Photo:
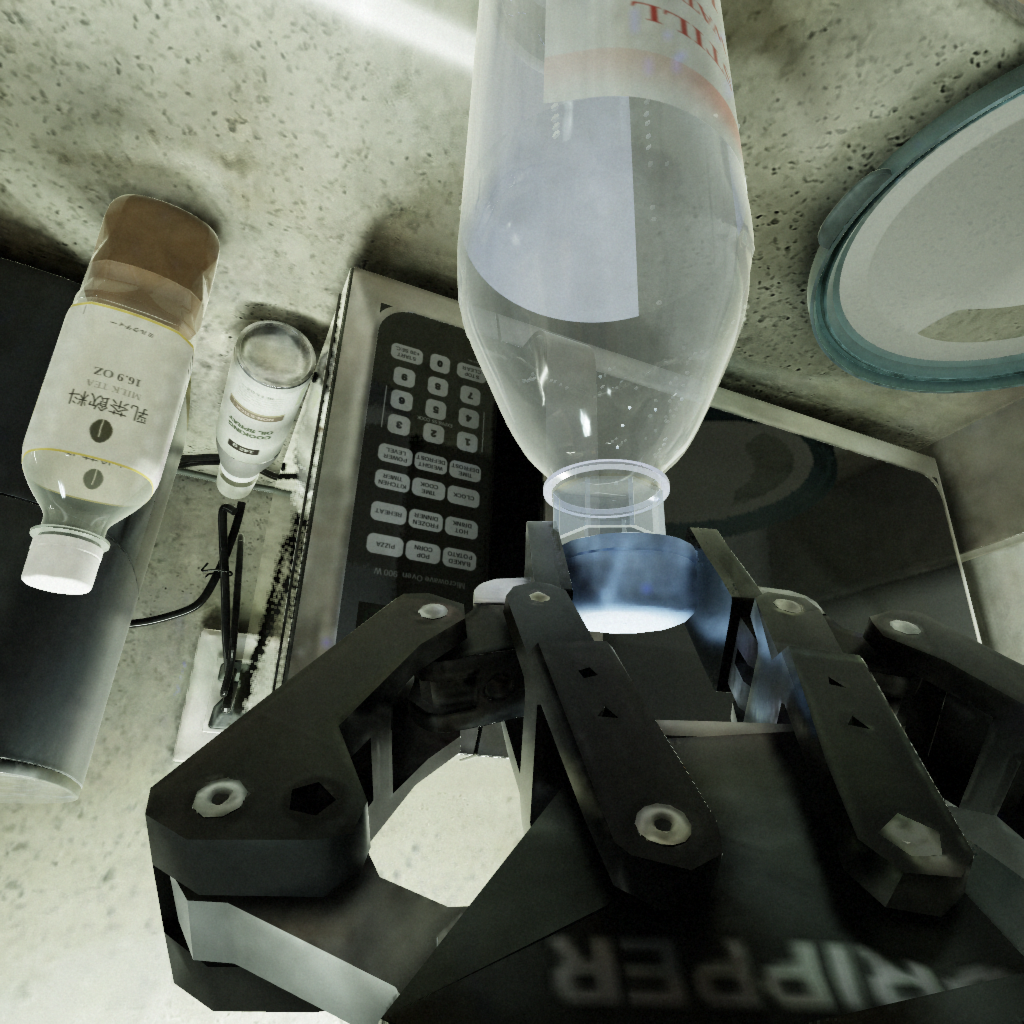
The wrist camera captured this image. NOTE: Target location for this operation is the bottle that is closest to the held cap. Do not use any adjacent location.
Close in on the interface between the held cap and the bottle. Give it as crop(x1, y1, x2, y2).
crop(470, 390, 740, 660)
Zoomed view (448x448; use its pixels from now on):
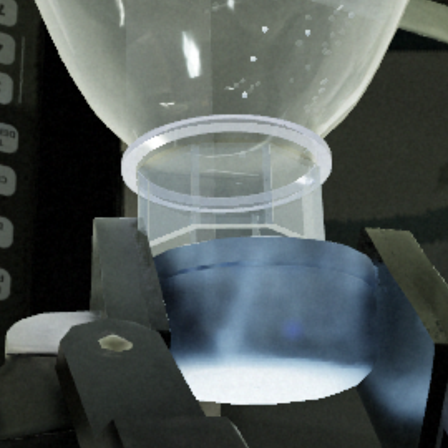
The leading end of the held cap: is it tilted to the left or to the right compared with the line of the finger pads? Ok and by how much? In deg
0°
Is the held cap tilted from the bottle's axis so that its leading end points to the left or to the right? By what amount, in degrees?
0°
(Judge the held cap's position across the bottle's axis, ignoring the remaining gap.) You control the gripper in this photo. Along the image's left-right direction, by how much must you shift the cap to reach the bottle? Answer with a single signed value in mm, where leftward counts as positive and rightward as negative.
+3.3 mm
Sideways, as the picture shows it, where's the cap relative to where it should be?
Too far right
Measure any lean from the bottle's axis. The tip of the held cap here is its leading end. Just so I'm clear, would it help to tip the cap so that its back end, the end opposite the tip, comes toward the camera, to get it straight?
Yes
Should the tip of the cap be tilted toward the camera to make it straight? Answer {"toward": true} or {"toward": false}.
{"toward": false}
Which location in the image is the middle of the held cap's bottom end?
(253, 271)
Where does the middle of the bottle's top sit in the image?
(229, 260)
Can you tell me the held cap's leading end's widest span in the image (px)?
236 px
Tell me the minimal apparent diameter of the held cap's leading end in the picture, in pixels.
70 px
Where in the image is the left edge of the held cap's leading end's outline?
(137, 274)
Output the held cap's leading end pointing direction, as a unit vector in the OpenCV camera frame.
[0.02, -0.93, 0.36]
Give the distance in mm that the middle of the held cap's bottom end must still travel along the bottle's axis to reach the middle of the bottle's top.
1.6 mm
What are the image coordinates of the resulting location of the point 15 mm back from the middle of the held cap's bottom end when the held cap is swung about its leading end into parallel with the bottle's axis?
(257, 375)
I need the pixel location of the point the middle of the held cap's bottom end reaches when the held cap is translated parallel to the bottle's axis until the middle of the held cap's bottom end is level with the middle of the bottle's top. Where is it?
(253, 260)
